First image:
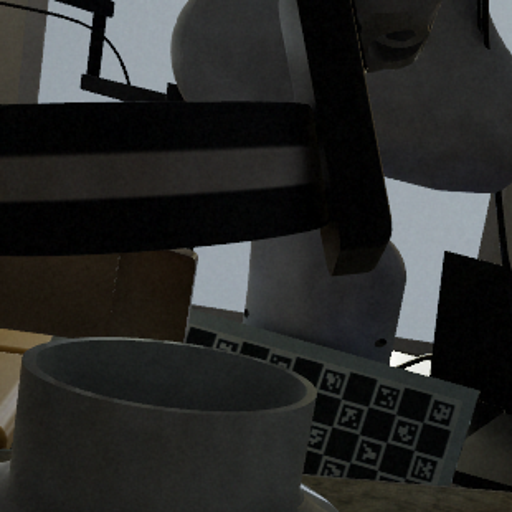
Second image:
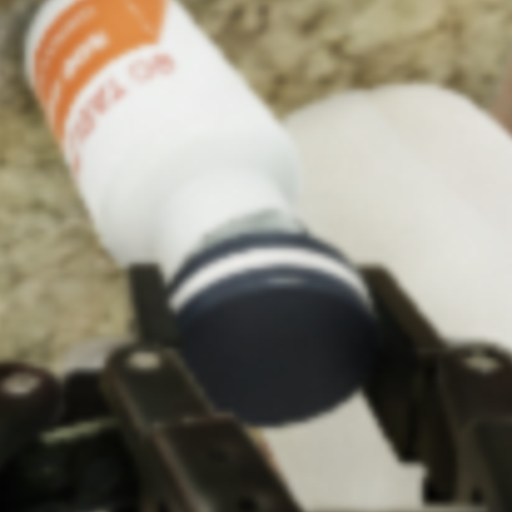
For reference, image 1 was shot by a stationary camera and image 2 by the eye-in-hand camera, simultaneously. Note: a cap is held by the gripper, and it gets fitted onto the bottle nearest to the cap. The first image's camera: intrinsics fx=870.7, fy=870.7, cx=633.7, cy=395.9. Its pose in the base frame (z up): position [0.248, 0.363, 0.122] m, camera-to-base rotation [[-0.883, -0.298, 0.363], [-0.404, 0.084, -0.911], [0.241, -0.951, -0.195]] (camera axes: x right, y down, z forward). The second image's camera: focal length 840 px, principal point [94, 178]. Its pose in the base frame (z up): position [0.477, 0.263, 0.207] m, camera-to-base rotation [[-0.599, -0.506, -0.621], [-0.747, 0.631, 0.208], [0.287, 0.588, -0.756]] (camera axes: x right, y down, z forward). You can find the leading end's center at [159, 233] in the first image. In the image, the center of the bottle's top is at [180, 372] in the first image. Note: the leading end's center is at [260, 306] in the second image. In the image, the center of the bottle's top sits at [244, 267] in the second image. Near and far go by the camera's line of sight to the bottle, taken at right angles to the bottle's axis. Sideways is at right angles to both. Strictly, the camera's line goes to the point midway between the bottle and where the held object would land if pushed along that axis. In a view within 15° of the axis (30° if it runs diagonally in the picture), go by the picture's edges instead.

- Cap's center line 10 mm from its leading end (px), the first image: [143, 147]
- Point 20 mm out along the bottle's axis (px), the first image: [204, 209]
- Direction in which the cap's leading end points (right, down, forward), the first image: [0.03, 0.95, 0.30]
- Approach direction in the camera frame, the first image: [-0.24, 0.95, 0.19]
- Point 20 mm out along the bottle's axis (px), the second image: [286, 335]
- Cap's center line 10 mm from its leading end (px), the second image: [269, 345]
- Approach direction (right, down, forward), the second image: [-0.29, -0.59, 0.76]
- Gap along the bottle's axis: 15.6 mm
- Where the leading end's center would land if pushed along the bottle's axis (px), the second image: [228, 254]
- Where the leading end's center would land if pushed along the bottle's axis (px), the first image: [142, 357]
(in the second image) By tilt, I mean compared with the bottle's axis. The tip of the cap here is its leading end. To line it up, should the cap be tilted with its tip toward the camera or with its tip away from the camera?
Tilt it 10° with its tip toward the camera.
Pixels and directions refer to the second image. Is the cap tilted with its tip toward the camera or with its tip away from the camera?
It's tilted 10° with its tip away from the camera.
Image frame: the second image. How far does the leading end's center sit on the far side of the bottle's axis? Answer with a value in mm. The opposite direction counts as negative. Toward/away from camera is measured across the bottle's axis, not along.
-6.4
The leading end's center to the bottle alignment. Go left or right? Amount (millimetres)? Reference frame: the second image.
Right, 1.4 mm
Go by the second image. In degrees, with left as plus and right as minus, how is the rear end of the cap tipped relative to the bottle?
+14°
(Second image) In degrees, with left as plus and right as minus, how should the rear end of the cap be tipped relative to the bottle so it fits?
-14°
